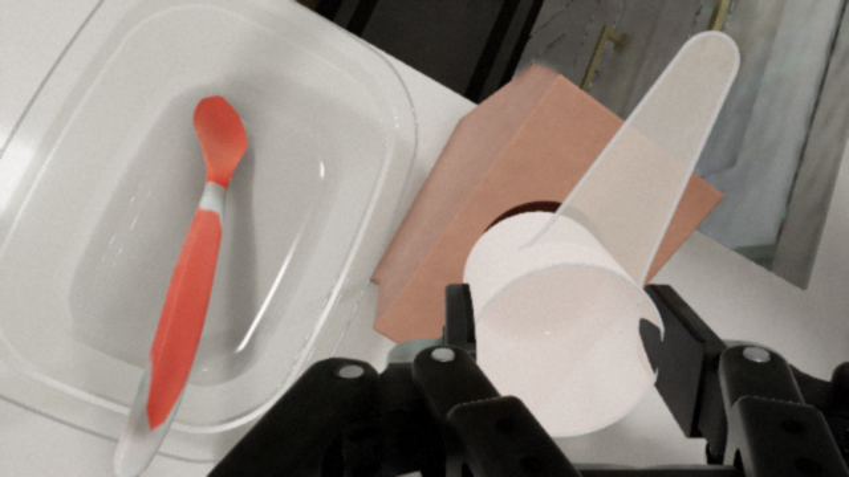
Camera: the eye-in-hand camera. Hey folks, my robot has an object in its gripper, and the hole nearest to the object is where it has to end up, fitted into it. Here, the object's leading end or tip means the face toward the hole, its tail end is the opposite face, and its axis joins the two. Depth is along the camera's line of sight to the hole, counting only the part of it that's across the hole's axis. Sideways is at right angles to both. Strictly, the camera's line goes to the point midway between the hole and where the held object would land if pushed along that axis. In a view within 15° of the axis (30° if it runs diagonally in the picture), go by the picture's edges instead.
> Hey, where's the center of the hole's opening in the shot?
[540, 266]

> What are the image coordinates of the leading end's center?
[533, 276]

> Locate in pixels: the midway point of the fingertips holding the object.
[552, 313]

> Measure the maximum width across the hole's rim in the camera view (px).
137 px

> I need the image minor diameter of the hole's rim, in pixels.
124 px

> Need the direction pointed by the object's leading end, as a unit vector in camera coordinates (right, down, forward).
[0.00, -0.34, 0.94]

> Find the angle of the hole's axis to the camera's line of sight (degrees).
24.4°

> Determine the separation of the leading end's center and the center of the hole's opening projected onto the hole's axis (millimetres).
19.5 mm

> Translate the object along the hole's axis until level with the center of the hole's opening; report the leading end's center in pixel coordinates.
[523, 253]

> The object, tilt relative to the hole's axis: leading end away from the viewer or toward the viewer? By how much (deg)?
Toward, 0.2°

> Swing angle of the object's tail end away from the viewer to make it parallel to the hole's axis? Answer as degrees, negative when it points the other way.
-0.2

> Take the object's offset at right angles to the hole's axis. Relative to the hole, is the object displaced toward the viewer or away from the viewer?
Toward the viewer

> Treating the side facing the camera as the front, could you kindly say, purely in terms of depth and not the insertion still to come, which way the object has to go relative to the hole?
Toward the back

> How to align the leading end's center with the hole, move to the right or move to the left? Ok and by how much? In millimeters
Right, 3.4 mm

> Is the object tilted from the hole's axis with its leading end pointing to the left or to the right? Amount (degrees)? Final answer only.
Right, 0.2°
